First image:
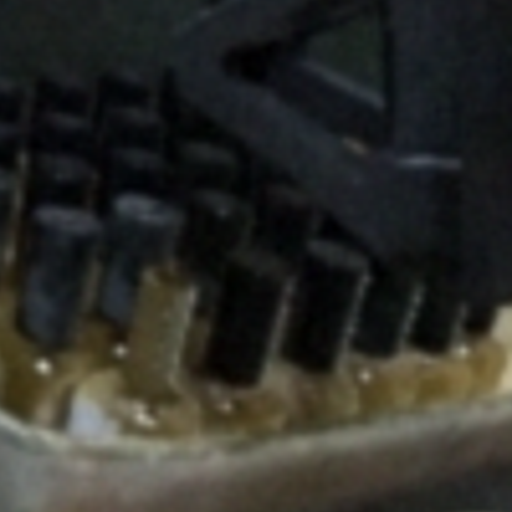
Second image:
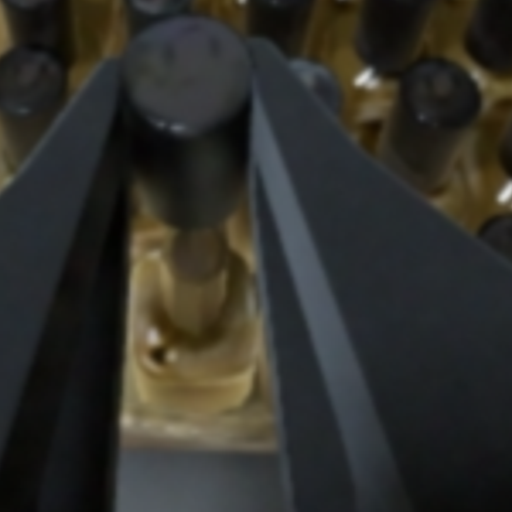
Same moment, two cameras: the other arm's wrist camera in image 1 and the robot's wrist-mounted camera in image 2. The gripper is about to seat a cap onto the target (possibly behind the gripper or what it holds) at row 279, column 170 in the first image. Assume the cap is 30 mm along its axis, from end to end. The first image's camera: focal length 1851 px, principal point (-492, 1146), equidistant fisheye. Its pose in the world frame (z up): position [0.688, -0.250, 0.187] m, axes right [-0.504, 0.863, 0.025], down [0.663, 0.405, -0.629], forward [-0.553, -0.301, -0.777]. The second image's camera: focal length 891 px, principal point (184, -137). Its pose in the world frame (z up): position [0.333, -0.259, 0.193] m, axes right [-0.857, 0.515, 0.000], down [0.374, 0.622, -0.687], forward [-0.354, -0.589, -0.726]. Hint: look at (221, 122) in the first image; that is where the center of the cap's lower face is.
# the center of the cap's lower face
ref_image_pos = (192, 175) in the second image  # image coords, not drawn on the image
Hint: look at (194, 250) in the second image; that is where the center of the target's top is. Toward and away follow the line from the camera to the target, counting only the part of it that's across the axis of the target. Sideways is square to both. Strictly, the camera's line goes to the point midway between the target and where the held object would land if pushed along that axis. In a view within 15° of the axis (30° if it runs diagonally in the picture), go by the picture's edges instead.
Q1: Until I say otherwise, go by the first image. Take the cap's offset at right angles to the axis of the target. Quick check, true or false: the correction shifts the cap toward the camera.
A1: False
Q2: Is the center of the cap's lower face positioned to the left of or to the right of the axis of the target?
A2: Right
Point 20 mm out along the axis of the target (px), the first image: (189, 197)
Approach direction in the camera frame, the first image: [-0.02, 0.63, 0.78]
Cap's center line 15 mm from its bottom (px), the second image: (189, 126)
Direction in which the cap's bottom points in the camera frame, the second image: [0.03, 0.67, 0.74]
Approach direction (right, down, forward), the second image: [0.00, 0.69, 0.73]
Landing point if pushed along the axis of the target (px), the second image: (191, 276)
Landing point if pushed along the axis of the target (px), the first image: (182, 288)
